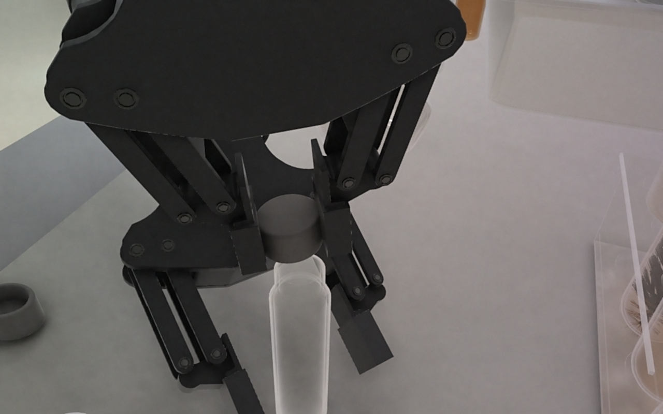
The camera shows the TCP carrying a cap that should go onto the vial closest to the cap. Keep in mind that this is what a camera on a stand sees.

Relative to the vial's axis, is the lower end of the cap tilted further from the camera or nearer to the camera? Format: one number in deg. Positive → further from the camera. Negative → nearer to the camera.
4.5
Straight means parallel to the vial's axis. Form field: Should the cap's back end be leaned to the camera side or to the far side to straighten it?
The back end should be leaned 4.5° to the far side.
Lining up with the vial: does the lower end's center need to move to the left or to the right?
right
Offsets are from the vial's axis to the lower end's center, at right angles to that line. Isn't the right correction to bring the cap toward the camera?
Yes
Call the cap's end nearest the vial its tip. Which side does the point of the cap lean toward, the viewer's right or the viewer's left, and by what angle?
The viewer's right, 6.4°
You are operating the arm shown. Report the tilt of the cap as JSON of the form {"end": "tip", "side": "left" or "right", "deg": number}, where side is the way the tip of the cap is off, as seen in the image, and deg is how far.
{"end": "tip", "side": "right", "deg": 6.4}
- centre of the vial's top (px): x=299, y=264
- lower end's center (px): x=292, y=241
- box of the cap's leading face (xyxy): [260, 220, 322, 264]
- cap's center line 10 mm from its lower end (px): x=288, y=219
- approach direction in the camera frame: [-0.03, 0.81, 0.59]
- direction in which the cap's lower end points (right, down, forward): [0.08, 0.75, 0.65]
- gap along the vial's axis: 3.0 mm
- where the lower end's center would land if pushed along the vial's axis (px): x=292, y=248
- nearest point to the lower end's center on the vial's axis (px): x=299, y=257
